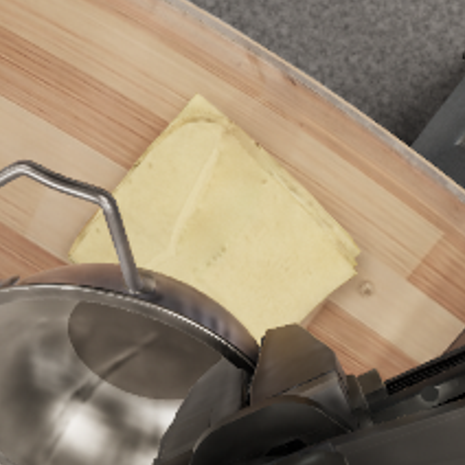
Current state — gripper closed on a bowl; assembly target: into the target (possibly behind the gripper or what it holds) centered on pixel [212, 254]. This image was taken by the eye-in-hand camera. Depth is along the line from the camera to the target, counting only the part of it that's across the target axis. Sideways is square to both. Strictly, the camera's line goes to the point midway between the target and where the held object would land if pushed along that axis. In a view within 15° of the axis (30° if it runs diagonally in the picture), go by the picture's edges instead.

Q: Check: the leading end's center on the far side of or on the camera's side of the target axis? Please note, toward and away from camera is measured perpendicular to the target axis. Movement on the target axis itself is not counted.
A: Camera's side
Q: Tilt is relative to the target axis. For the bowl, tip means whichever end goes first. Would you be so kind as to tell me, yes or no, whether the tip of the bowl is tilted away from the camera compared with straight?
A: No
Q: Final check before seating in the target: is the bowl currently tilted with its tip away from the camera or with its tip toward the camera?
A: It is tilted with its tip 21° toward the camera.
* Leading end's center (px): [143, 344]
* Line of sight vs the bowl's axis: 50°
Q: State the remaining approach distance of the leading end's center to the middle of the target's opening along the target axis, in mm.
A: Hard to tell at this size: roughly 132 to 166 mm. A closer look would help.
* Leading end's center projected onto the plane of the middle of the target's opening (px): [214, 216]
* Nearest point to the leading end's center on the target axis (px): [142, 403]
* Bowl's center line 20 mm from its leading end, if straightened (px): [125, 378]
